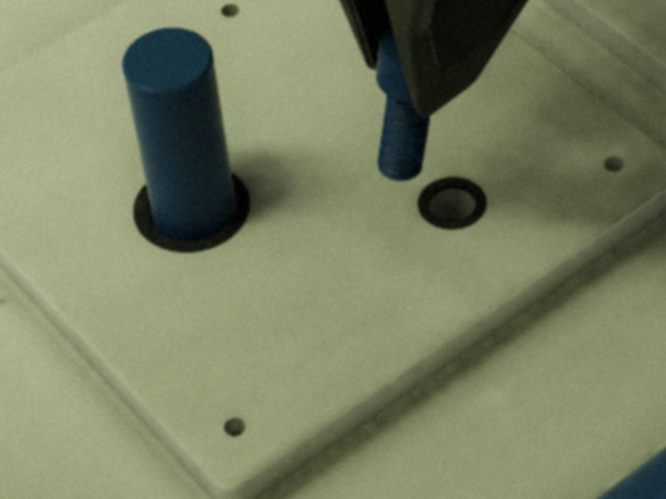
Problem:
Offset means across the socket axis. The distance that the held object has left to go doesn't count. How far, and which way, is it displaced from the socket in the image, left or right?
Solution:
9 mm left
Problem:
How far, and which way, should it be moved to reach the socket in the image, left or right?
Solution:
9 mm right
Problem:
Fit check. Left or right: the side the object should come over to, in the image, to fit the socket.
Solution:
Right
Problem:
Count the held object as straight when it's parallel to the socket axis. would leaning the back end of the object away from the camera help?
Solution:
no
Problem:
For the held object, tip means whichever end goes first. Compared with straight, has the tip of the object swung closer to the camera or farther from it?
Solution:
closer
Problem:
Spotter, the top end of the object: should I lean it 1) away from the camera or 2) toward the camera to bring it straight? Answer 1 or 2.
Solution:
2
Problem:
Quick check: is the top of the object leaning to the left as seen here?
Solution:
No.
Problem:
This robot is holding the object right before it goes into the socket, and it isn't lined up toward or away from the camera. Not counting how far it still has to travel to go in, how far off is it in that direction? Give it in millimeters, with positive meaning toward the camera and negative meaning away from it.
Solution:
+3 mm
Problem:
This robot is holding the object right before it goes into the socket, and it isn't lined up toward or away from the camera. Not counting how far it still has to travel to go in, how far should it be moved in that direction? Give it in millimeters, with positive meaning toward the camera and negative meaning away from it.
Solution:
-3 mm
